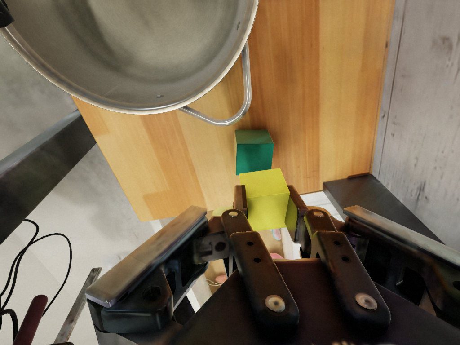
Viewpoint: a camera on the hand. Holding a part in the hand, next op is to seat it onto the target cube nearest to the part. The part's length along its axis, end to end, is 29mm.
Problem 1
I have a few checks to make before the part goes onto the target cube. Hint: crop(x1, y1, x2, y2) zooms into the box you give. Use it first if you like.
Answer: crop(170, 130, 290, 250)
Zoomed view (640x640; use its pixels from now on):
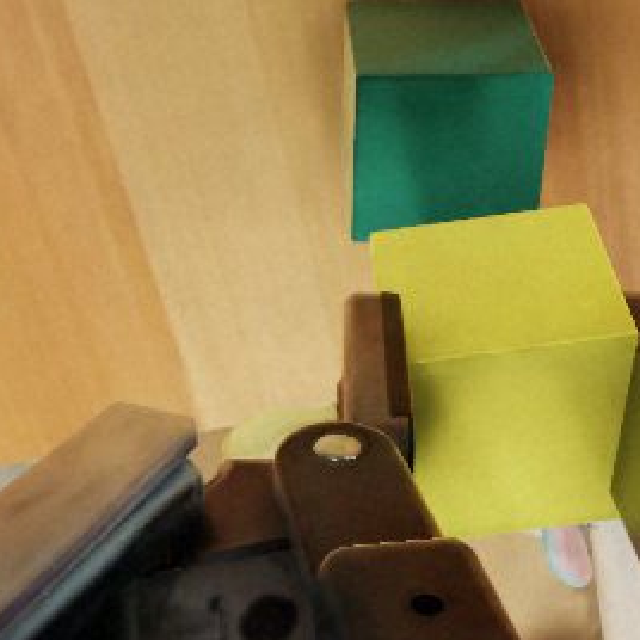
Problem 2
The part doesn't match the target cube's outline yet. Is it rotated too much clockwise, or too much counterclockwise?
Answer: It's rotated too much counterclockwise.
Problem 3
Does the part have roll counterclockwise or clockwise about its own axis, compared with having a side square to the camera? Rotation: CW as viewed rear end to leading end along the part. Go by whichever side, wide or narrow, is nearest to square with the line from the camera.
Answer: clockwise
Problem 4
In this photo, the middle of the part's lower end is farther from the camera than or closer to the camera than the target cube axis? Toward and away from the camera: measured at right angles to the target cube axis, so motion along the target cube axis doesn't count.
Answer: farther
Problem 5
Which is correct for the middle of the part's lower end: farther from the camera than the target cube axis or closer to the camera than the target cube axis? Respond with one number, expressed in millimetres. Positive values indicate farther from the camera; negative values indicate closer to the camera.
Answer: 7.6
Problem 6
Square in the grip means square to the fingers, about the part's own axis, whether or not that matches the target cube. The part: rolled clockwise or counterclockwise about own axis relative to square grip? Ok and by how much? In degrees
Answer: counterclockwise, 9°
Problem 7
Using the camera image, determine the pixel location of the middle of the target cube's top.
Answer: [449, 162]
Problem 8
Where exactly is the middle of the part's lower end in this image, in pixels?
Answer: [485, 304]
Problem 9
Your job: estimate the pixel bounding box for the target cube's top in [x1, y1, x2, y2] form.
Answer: [350, 73, 556, 245]
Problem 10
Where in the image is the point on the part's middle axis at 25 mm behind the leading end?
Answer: [513, 422]
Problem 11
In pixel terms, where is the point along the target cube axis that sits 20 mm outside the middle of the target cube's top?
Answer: [467, 233]
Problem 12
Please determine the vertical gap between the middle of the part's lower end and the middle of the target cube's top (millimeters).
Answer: 26.7 mm
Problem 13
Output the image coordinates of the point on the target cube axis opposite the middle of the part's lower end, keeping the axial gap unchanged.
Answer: [474, 260]
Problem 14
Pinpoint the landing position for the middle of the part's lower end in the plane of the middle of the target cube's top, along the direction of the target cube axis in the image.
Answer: [459, 203]
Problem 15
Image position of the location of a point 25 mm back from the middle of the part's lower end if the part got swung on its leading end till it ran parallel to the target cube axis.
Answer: [515, 424]
